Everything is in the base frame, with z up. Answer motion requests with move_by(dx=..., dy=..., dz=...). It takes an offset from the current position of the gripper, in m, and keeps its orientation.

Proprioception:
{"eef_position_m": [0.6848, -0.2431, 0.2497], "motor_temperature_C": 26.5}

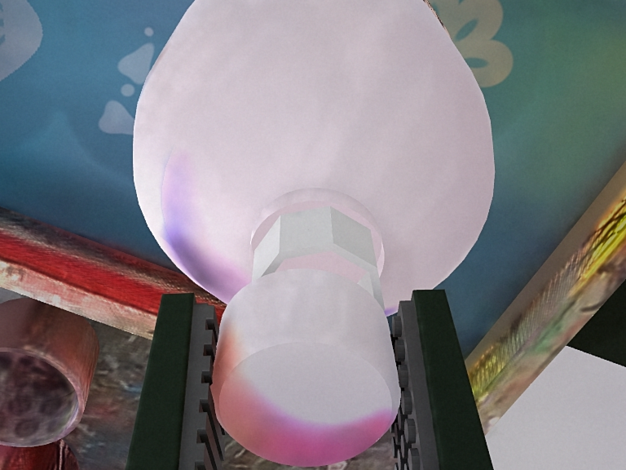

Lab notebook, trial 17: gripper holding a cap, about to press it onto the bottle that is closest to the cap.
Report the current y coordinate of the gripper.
-0.2431 m
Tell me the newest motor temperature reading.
26.5 C
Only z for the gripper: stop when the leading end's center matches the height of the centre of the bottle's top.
move_by(dx=0.0000, dy=0.0000, dz=-0.0052)
